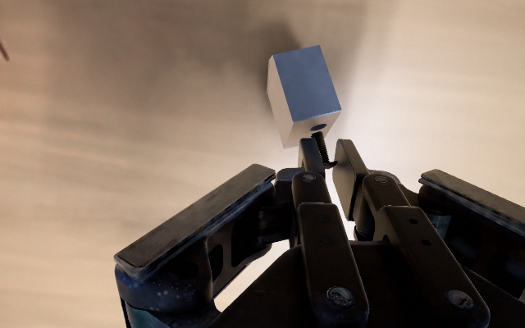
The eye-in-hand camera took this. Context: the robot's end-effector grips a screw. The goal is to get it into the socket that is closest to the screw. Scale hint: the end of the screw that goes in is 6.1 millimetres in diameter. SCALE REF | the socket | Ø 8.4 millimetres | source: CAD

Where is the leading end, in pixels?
(316, 132)

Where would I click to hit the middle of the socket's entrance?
(318, 127)

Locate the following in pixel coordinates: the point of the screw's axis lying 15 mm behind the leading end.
(323, 162)

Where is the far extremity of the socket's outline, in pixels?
(319, 129)

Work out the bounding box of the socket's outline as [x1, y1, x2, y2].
[310, 123, 326, 130]

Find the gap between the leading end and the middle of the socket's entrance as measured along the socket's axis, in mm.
3.1 mm

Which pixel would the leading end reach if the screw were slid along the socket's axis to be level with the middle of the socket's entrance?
(314, 126)

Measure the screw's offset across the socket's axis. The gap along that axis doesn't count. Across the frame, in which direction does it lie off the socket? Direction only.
left

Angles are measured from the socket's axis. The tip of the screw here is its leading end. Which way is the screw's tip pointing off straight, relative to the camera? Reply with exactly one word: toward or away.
toward

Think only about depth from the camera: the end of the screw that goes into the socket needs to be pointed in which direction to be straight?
Away from the camera

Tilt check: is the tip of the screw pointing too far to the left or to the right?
right

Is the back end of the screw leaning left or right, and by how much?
Left, 4°
